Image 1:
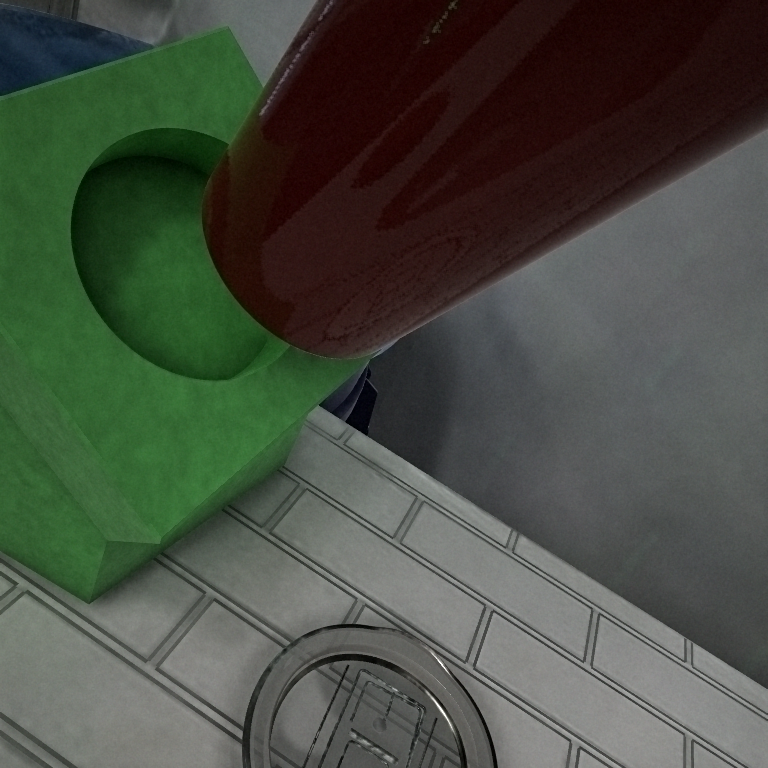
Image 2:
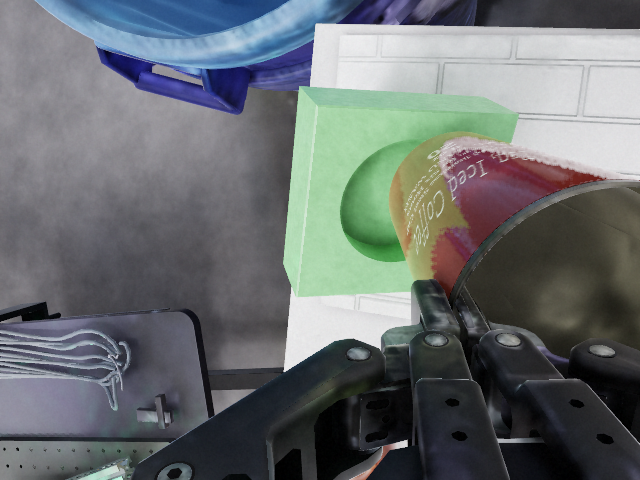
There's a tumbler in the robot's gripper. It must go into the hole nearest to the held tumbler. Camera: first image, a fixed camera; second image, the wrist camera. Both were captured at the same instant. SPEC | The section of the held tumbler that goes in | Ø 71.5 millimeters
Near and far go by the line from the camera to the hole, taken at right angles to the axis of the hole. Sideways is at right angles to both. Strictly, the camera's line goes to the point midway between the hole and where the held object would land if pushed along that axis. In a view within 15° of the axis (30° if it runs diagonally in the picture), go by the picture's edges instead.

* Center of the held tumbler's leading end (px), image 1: [310, 253]
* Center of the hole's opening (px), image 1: [205, 253]
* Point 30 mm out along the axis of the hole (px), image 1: [257, 221]
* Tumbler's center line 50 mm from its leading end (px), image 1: [421, 147]
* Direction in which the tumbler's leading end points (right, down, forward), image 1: [-0.61, 0.38, 0.70]
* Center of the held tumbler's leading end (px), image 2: [452, 196]
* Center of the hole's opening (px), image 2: [404, 204]
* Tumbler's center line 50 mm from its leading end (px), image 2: [485, 227]
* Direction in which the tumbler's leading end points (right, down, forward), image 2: [-0.06, -0.34, 0.94]
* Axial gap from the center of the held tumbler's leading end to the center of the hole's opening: 23.8 mm
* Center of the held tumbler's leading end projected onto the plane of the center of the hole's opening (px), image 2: [433, 179]
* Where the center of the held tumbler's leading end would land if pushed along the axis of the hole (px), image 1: [267, 274]
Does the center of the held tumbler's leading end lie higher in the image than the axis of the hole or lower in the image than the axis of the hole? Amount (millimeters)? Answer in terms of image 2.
Higher, 21.2 mm
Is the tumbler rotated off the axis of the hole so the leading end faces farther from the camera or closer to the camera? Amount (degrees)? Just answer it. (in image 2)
Farther, 14°
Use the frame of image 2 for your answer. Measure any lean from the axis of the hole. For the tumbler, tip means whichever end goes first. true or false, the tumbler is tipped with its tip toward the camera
false
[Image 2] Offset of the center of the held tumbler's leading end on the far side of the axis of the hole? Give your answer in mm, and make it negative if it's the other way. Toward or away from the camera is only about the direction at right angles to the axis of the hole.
+2.1
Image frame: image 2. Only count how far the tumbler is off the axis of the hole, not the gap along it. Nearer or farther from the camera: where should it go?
nearer
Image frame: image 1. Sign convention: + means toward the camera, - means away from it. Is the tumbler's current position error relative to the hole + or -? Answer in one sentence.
The error is -.
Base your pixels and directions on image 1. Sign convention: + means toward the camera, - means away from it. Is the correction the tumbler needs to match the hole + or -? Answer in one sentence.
The correction is +.
